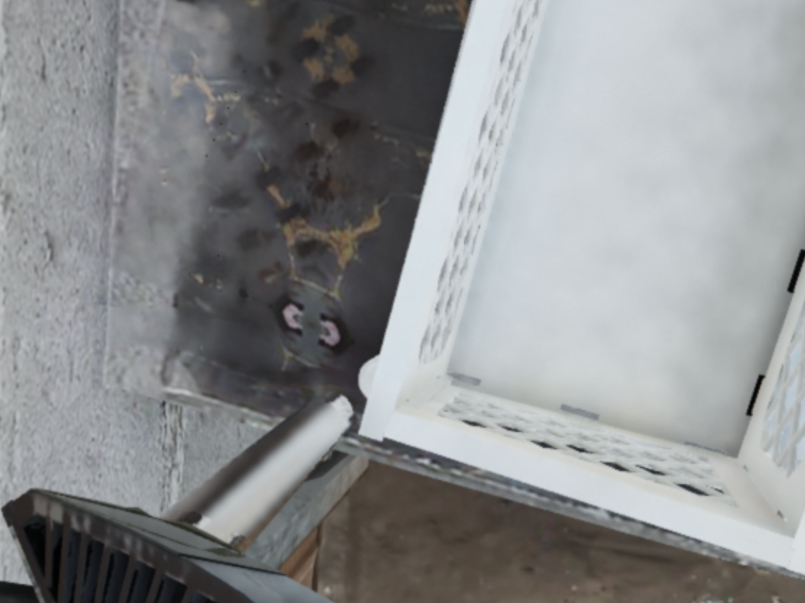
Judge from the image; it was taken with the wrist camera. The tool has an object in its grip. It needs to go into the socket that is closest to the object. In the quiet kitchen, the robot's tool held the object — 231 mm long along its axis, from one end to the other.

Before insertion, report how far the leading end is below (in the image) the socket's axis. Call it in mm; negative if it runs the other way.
-2.0
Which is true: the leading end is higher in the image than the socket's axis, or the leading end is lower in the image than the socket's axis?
Higher
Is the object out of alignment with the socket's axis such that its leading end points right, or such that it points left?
Left
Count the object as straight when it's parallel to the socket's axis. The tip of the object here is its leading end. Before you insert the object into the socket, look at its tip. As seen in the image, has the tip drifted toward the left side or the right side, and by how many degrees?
The left side, 5 degrees
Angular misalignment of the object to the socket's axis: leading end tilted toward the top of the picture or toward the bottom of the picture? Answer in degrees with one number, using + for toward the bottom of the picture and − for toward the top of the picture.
1
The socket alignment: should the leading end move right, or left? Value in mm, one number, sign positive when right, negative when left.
-2.6
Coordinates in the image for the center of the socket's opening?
(380, 380)
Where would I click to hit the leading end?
(329, 414)
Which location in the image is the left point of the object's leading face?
(306, 413)
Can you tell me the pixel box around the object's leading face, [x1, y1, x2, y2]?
[306, 391, 353, 437]
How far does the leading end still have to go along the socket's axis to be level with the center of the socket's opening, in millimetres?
Hard to tell when looking along the axis: probably 93 to 137 mm. A look from the side would help.
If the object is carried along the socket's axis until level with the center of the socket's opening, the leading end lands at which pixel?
(387, 376)
